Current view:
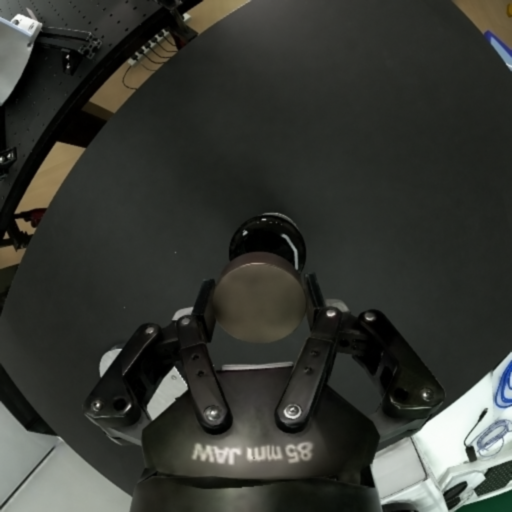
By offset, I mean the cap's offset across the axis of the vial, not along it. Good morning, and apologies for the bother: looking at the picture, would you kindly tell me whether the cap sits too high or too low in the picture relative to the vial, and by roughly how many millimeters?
Too low, by 14.3 mm
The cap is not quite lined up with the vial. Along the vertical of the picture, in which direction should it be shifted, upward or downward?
Upward
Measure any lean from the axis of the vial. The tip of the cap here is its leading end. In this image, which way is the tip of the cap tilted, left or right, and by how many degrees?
Left, 4 degrees
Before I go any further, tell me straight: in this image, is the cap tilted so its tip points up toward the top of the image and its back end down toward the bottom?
Yes
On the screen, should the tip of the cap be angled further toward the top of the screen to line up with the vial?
No
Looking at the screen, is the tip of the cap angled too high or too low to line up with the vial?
Too high
